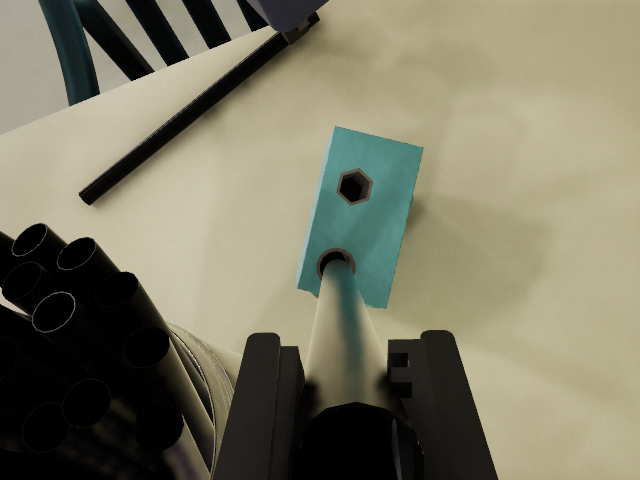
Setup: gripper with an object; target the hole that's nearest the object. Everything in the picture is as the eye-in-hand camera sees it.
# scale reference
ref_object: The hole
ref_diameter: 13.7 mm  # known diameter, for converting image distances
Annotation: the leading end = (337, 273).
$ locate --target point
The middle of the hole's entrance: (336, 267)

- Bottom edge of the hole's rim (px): (336, 284)
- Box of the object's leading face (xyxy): [323, 259, 351, 287]
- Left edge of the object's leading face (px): (323, 273)
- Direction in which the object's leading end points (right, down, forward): [0.02, -0.03, 1.00]
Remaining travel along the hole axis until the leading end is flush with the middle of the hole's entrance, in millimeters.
Unclear from nearly end-on: about 0 to 7 mm. A side view would help.
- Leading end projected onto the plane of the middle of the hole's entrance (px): (336, 272)
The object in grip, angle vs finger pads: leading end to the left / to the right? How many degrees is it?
1 degree left
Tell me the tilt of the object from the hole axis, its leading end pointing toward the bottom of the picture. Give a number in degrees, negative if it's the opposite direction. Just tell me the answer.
-1
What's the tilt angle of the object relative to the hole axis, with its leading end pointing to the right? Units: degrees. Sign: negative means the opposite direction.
+4
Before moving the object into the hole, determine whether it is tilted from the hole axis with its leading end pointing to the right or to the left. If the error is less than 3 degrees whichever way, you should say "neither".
Right
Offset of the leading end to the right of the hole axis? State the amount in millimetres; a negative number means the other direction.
0
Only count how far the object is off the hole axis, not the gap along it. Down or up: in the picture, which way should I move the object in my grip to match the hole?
up
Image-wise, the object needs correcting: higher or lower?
Higher
